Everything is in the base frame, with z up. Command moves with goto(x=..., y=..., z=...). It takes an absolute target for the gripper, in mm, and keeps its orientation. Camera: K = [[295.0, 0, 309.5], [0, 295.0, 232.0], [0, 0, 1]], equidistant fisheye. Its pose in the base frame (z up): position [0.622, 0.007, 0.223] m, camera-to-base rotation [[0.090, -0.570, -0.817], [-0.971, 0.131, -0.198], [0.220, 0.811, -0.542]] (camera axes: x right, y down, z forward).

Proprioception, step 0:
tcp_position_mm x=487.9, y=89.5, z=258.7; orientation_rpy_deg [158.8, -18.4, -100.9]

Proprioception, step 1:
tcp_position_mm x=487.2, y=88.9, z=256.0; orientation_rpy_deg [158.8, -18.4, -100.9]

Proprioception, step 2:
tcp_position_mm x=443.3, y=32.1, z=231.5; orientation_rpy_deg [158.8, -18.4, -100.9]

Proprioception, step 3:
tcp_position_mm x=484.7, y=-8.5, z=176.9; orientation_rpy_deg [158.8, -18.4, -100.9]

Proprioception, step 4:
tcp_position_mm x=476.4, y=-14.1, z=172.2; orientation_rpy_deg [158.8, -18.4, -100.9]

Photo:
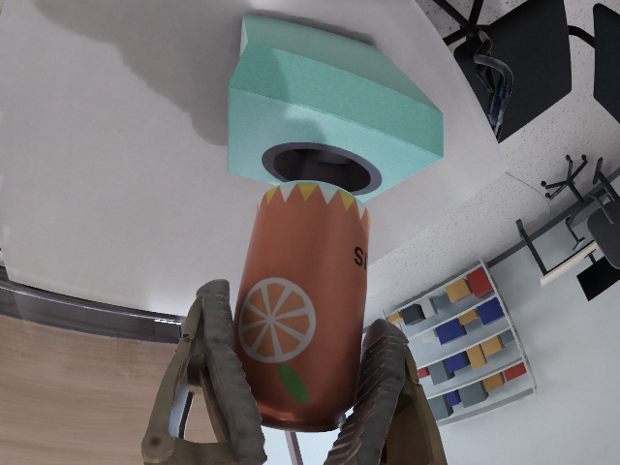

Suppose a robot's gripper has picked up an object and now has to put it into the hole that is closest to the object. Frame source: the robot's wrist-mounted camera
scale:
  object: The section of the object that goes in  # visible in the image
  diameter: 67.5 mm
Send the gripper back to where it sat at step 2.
goto(x=443.3, y=32.1, z=231.5)
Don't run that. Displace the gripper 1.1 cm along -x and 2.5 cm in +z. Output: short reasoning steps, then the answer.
Now at x=476.4, y=-14.1, z=172.2
Move by x=-11.0, y=0.0, z=25.0
x: 476.4 - 11.0 = 465.4
y: -14.1 + 0.0 = -14.1
z: 172.2 + 25.0 = 197.2
=> goto(x=465.4, y=-14.1, z=197.2)
